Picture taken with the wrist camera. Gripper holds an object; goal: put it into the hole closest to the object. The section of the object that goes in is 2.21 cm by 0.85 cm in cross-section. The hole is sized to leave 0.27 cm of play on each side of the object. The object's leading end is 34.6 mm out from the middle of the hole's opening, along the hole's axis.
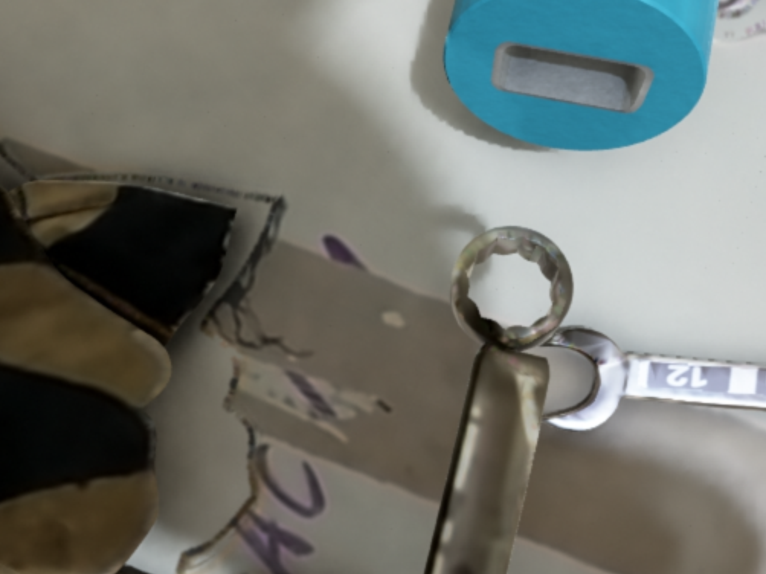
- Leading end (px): (521, 232)
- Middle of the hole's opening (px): (569, 78)
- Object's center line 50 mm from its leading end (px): (465, 497)
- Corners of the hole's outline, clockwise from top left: (504, 43), (649, 68), (630, 112), (496, 87)
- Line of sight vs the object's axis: 68°
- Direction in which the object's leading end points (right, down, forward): [0.22, -0.97, 0.14]
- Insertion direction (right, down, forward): [0.22, -0.95, 0.22]
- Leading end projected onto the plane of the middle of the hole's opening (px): (554, 70)
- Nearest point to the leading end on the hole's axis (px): (538, 239)

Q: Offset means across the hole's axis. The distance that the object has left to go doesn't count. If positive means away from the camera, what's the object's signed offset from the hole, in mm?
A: -2.0 mm

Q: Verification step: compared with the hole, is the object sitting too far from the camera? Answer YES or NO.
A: NO

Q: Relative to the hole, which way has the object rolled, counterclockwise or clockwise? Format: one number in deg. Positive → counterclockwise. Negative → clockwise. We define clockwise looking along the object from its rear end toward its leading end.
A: -2

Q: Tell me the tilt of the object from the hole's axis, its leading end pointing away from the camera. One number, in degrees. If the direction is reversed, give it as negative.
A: -4

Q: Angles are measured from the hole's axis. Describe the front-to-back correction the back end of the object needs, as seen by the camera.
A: Leaning toward the camera
